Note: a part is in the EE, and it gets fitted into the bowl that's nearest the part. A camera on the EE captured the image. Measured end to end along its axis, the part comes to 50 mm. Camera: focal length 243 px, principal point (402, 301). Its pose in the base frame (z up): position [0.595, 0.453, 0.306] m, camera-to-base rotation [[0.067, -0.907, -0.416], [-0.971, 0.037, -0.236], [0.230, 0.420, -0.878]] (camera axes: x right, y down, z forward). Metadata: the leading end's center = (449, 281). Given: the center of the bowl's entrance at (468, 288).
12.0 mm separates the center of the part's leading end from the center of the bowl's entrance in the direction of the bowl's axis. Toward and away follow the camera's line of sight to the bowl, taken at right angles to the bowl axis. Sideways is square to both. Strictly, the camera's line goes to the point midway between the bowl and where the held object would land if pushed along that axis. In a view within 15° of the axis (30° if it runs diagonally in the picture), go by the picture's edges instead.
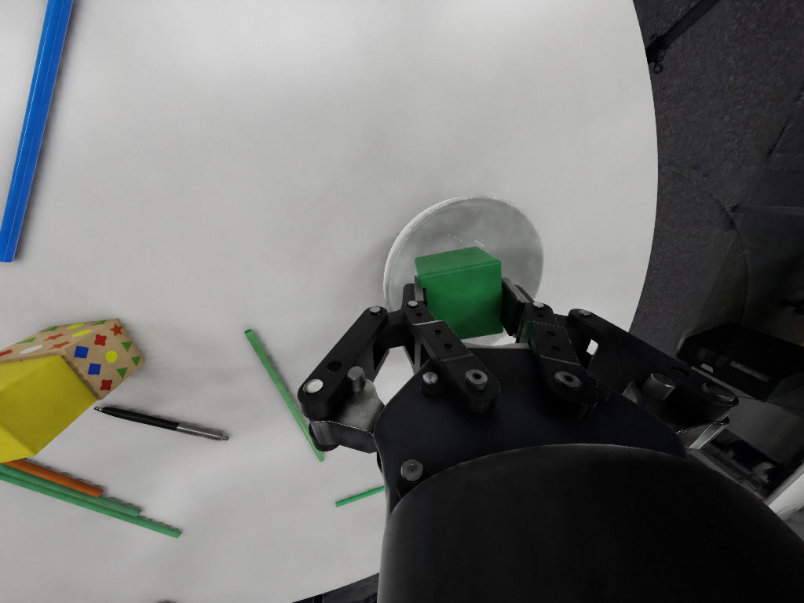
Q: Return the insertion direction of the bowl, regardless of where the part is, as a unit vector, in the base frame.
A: [0.00, 0.00, -1.00]

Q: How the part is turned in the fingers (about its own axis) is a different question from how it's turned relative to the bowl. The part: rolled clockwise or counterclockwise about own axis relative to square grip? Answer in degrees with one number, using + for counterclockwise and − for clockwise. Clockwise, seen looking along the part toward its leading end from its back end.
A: +11

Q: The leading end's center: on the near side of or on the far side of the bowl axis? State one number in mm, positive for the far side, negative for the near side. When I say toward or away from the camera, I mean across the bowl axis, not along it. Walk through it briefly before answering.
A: Leading end at (449, 281), bowl at (468, 288)
Gap along the axis ≈ 12.0 mm
Pushed straight in, it lands at (443, 276)
Its miss has a component of 26.3 px to the near side
Scale that way ≈ 0.97 px/mm
Offset = 26.3 / 0.97 = 27.1 mm
Answer: -27.1

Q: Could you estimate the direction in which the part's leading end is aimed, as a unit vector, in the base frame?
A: [-0.04, -0.24, -0.97]

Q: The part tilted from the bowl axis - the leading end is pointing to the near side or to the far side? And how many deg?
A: far side, 12°

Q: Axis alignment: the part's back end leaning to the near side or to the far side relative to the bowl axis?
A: near side
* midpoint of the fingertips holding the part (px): (456, 288)
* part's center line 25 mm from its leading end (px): (455, 291)
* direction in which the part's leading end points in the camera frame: [0.01, -0.38, 0.92]
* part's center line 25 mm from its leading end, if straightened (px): (463, 293)
